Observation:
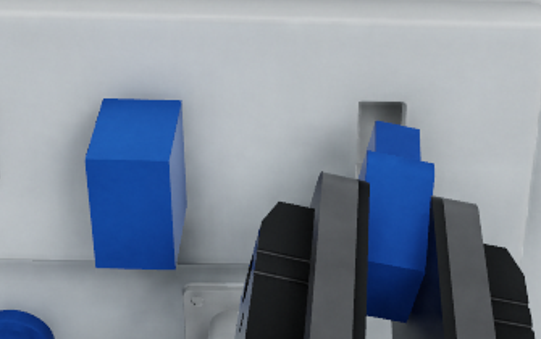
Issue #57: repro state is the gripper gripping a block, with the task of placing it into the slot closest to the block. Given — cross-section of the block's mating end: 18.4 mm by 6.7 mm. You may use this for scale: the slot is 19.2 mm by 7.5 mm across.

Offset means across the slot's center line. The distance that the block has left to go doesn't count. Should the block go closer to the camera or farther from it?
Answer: Farther

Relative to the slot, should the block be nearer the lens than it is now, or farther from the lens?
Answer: Farther

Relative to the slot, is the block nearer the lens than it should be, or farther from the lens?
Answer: Nearer

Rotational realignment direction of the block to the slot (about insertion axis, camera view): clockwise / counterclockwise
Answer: counterclockwise

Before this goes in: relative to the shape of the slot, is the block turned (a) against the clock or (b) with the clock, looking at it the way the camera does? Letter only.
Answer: b
